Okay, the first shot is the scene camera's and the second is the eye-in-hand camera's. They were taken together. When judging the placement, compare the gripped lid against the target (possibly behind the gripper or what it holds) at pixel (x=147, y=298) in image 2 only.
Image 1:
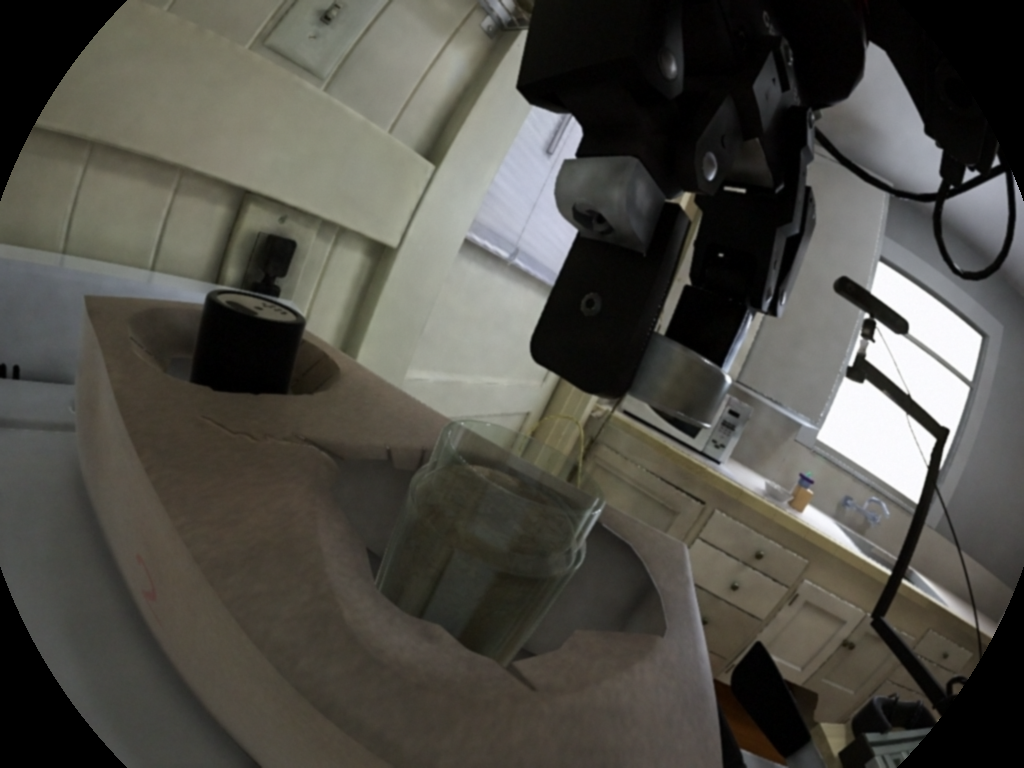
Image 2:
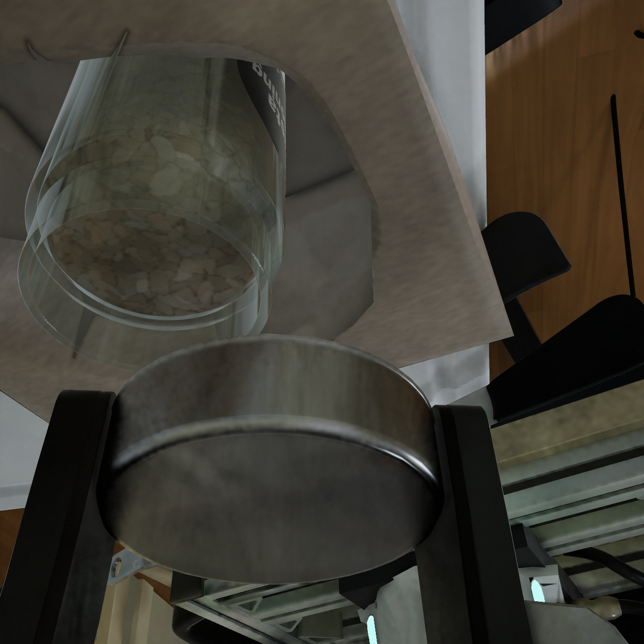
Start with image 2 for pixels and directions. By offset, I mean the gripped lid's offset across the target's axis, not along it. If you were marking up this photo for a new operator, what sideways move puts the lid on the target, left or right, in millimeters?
Left, 20 mm
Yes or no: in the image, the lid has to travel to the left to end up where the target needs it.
Yes
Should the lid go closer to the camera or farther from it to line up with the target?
Closer
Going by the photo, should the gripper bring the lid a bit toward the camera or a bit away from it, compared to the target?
A bit toward the camera, 1 mm.
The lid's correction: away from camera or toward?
Toward the camera.
